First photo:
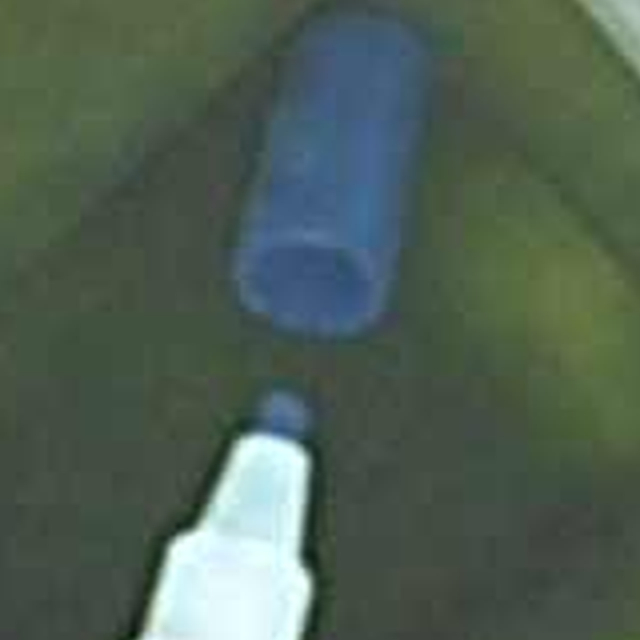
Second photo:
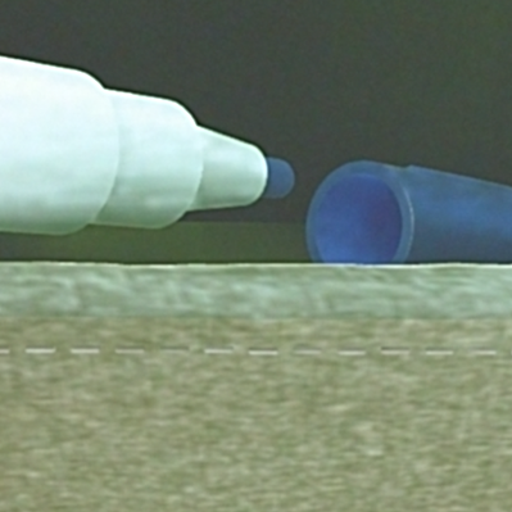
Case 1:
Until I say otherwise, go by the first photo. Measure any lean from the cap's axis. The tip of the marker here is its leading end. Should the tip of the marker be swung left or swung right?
It should be swung left.

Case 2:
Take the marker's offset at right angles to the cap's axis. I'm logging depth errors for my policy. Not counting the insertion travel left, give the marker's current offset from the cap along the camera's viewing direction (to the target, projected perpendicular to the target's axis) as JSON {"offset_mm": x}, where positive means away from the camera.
{"offset_mm": -5.3}

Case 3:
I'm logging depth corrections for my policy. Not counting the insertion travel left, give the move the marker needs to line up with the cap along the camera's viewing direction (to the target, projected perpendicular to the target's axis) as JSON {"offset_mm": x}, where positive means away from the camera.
{"offset_mm": 5.3}

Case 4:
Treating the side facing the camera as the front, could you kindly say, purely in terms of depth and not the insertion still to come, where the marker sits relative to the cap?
In front of it

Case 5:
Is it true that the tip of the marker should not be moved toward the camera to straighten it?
Yes
